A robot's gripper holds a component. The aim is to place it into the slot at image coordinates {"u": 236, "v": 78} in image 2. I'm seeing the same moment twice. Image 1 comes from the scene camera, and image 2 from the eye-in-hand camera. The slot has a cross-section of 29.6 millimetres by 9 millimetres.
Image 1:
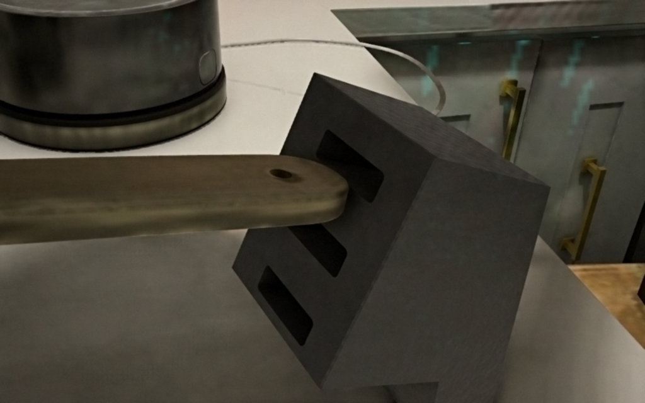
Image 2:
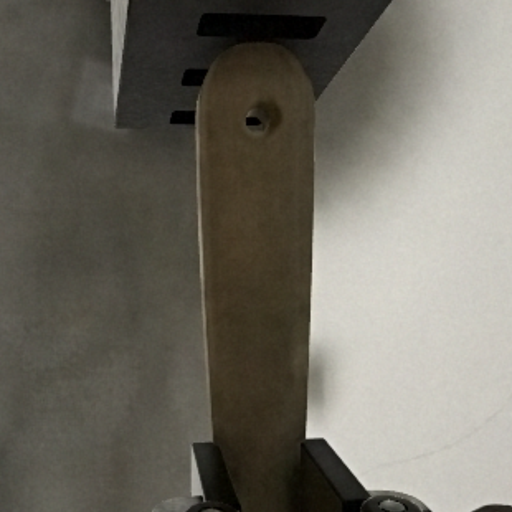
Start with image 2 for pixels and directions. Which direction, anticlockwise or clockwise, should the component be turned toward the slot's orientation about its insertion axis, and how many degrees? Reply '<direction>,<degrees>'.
clockwise,3.7

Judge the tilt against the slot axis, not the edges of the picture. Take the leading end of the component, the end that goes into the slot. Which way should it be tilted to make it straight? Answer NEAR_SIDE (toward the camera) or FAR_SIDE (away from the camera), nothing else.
FAR_SIDE

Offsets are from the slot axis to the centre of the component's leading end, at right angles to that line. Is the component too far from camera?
No

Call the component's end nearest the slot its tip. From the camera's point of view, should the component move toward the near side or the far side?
Toward the far side.

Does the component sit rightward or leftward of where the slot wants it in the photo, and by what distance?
Rightward, 4.8 mm

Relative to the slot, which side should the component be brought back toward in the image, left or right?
Left

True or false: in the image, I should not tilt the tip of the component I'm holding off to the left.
False

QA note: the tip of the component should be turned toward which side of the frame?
Left
